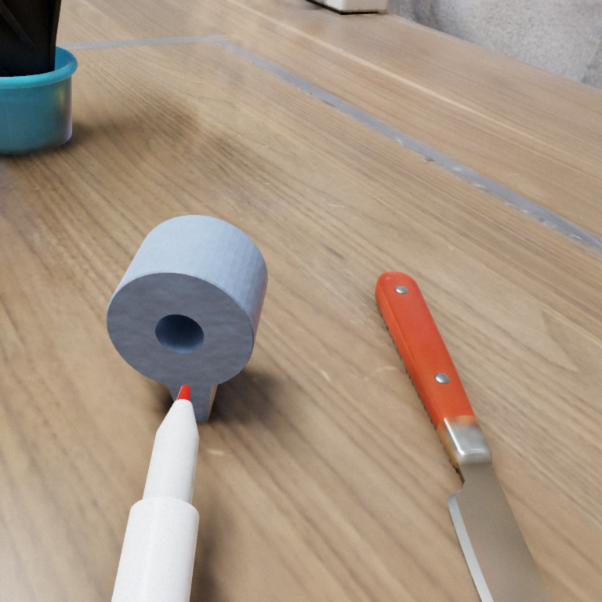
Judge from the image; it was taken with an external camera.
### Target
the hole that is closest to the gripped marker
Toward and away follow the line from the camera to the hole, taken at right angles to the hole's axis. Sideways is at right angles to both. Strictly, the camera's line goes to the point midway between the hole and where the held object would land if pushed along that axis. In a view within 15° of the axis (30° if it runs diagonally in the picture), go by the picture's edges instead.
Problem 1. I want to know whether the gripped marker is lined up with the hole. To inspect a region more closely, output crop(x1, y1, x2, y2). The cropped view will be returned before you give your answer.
crop(90, 230, 370, 510)
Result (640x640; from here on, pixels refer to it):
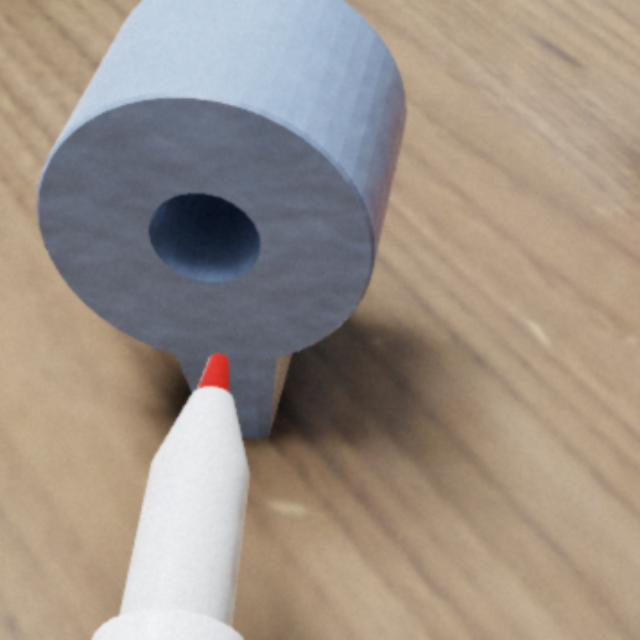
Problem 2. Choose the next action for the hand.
Swing the gripped marker's back end 7 degrees left and 6 degrees towards the camera, pivoting on its leading end. Shift the gripped marker 6.6 mm left and 1.5 mm towards the camera. Then guide it straight in.
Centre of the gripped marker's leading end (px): [219, 353]
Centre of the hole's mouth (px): [204, 238]
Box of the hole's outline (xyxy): [148, 193, 260, 282]
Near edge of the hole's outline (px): [218, 197]
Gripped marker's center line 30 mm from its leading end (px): [183, 574]
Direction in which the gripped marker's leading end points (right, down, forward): [0.00, -0.69, 0.73]
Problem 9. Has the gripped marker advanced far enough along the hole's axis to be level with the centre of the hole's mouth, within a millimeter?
No
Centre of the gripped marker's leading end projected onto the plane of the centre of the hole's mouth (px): [250, 263]
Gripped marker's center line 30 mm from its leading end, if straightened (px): [153, 549]
